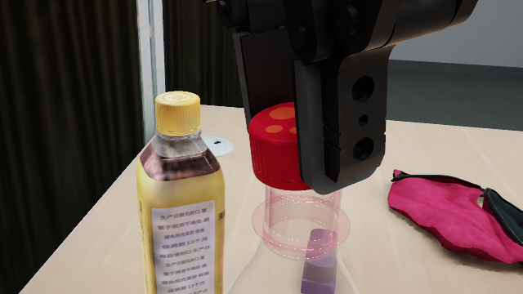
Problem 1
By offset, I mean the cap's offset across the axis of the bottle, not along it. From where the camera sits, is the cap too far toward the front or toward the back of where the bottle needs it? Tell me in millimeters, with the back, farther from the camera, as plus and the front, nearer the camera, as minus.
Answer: -1.2 mm

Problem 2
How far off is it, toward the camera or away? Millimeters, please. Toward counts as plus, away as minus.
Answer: +1.2 mm

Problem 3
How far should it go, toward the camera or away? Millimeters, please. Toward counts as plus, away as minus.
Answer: -1.2 mm

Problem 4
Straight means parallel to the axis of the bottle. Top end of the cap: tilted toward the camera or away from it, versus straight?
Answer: Toward

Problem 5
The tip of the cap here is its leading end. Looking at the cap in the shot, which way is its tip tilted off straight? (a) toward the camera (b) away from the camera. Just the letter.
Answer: b

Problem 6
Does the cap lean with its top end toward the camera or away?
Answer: toward

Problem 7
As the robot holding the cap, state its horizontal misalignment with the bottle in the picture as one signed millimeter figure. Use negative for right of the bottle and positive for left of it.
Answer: +1.9 mm

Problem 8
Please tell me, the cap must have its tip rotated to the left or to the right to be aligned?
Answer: To the left.
